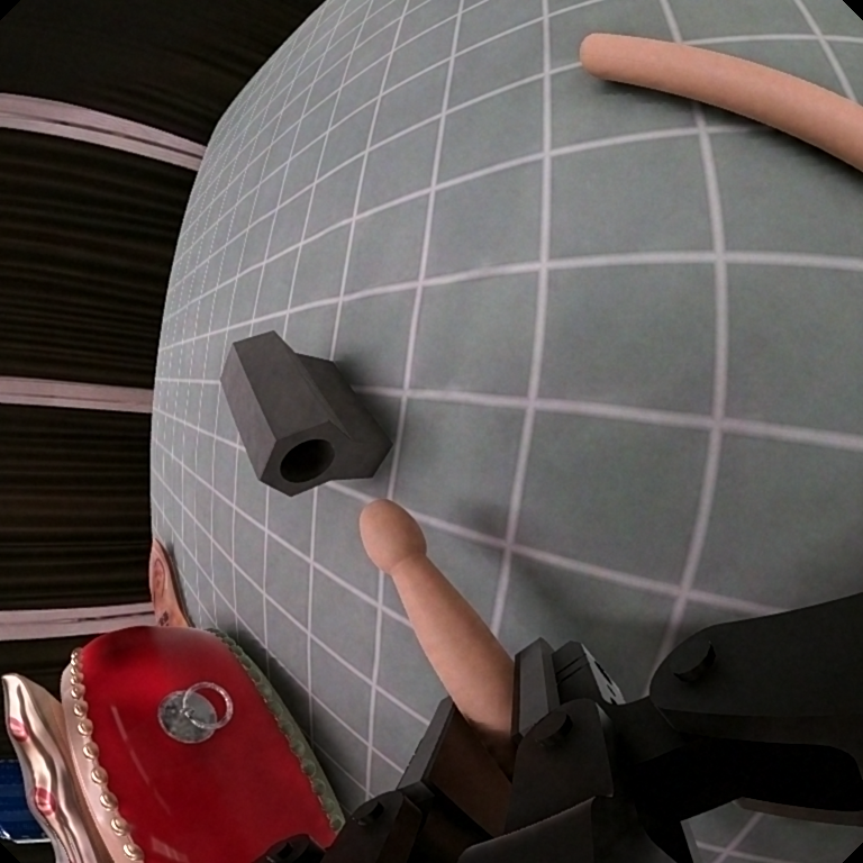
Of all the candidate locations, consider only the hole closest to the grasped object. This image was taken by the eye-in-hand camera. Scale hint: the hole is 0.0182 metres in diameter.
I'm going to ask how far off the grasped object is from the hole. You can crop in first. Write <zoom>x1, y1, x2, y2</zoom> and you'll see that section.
<zoom>70, 290, 530, 750</zoom>
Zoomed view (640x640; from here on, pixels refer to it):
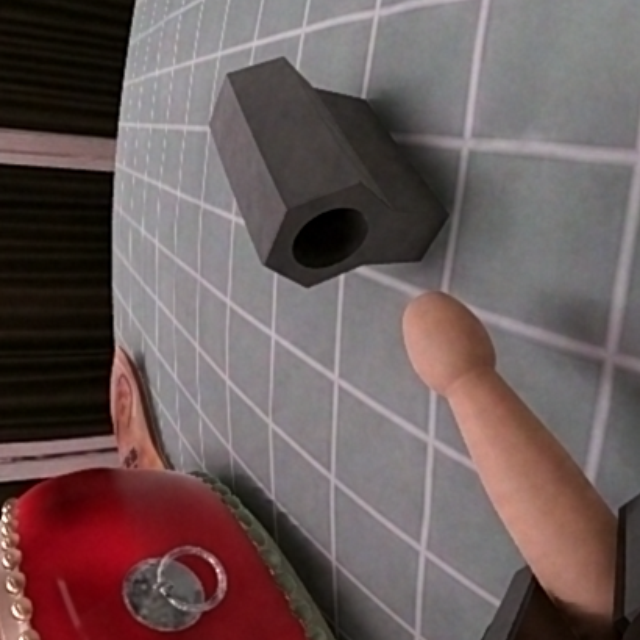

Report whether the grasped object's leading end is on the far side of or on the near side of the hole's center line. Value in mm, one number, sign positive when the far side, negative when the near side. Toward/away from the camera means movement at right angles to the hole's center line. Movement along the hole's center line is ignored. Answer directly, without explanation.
-8.1

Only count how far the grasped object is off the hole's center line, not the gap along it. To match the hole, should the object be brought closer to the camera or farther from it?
Farther

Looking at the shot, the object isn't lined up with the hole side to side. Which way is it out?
Right
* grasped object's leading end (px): [421, 299]
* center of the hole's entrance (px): [330, 239]
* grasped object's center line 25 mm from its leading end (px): [492, 417]
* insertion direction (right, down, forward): [-0.55, -0.65, 0.52]
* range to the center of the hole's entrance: 12.6 cm
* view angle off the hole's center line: 52°
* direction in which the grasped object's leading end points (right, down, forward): [-0.51, -0.68, 0.53]
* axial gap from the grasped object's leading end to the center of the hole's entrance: 28.6 mm
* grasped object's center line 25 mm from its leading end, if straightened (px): [498, 412]
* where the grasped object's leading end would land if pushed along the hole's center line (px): [355, 196]
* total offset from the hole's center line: 12.3 mm
